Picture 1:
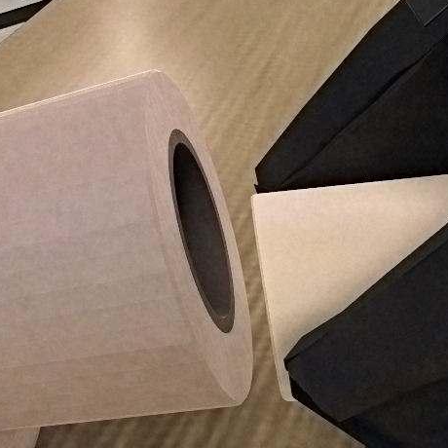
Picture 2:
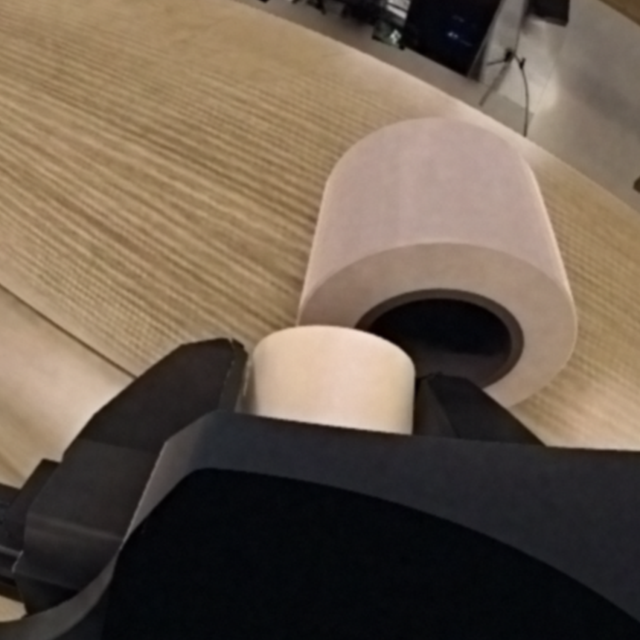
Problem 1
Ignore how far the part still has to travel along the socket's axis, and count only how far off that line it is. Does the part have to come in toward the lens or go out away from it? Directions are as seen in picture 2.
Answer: out
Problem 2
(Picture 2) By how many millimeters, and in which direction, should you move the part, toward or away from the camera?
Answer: 7 mm away from the camera
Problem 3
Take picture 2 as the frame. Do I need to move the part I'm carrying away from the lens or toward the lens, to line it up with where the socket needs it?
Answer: I need to move it away from the lens.
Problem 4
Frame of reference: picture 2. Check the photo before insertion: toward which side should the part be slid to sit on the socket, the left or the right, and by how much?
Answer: The right, 19 mm
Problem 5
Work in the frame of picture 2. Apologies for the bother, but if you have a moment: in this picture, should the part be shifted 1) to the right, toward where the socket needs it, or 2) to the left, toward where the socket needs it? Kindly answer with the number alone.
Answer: 1
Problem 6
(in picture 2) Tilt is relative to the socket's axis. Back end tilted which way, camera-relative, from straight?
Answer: Away from the camera.
